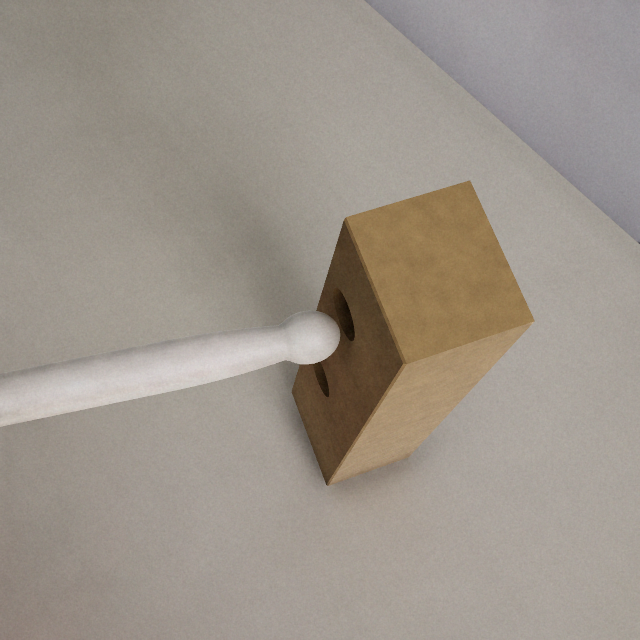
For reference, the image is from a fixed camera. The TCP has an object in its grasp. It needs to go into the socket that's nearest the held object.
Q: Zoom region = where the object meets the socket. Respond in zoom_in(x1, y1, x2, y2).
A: zoom_in(180, 190, 430, 440)
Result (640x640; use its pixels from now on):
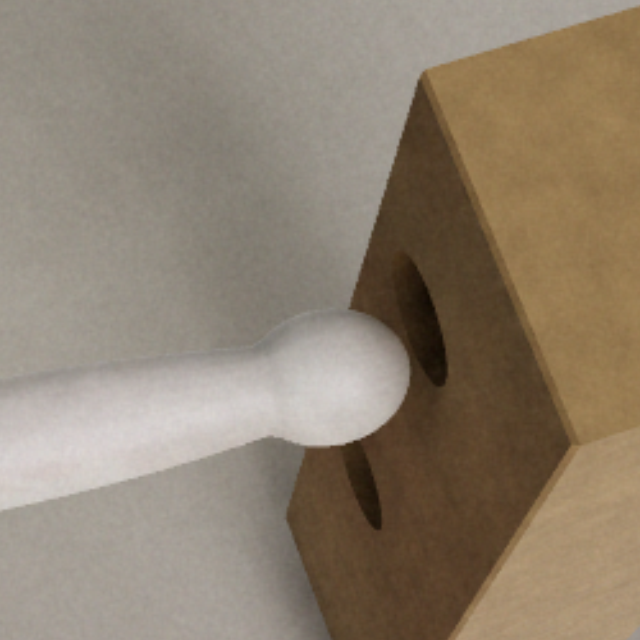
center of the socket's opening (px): x=419, y=318
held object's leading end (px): x=408, y=360
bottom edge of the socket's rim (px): x=441, y=387
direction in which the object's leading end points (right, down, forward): [0.97, -0.19, 0.15]
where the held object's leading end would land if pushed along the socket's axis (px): x=423, y=356
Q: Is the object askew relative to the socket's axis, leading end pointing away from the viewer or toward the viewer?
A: toward
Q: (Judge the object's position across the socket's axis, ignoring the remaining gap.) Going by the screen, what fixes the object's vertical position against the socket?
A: Bring it higher
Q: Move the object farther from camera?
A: No
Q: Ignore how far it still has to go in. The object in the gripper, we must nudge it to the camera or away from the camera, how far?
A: To the camera, 3 mm.
